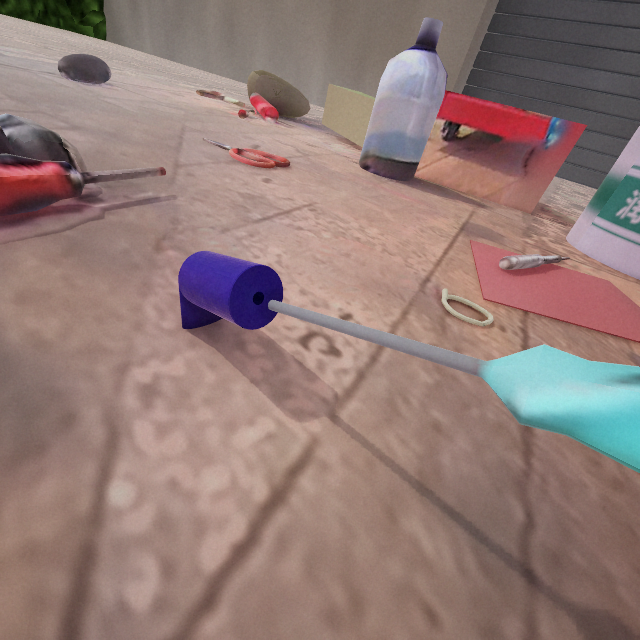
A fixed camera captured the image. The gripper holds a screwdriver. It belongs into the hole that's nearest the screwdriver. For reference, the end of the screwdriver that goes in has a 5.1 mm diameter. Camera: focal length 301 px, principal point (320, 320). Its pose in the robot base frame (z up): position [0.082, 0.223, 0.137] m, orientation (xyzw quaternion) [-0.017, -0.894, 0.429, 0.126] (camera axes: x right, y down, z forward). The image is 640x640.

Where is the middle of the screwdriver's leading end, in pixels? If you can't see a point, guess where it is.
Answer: (272, 304)
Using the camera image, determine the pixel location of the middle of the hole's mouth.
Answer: (258, 298)
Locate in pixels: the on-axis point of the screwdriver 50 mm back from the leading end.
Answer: (357, 331)
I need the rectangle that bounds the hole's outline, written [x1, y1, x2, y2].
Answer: [252, 291, 264, 305]
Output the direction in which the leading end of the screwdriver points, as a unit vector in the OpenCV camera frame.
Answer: [-0.76, -0.23, 0.60]
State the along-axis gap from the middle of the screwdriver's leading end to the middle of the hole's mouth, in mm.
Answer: 8.1 mm
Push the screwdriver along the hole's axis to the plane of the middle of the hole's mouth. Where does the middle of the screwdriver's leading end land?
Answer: (261, 301)
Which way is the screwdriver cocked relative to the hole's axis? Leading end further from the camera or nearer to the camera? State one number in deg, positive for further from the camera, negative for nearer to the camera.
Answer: -0.9
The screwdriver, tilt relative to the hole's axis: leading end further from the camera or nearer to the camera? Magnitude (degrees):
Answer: Nearer, 0.9 deg
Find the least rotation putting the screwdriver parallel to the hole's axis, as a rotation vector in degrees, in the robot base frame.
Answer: [-2, -1, -2]
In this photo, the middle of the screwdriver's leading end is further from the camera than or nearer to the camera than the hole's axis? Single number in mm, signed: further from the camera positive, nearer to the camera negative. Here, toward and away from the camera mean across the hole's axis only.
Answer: 2.6
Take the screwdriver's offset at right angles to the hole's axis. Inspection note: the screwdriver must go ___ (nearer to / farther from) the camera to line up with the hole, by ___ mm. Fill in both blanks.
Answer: Nearer to, 2.6 mm
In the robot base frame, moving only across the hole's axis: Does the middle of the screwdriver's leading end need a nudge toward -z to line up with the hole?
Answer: No
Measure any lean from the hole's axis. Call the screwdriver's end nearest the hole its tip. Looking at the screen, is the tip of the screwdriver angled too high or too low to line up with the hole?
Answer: Too low
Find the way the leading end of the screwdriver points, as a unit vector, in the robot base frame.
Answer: [0.61, -0.71, -0.34]
